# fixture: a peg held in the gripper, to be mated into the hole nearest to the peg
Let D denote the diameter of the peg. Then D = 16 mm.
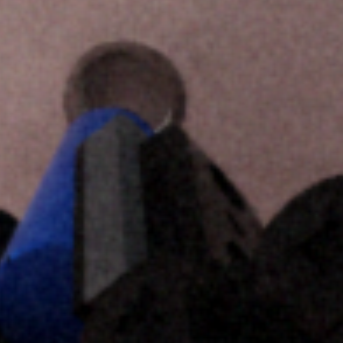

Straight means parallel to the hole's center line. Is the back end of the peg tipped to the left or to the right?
left
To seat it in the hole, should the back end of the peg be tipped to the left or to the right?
right
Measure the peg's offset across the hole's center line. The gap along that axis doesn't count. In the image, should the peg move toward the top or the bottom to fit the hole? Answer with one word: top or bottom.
top
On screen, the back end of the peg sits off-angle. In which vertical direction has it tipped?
Down
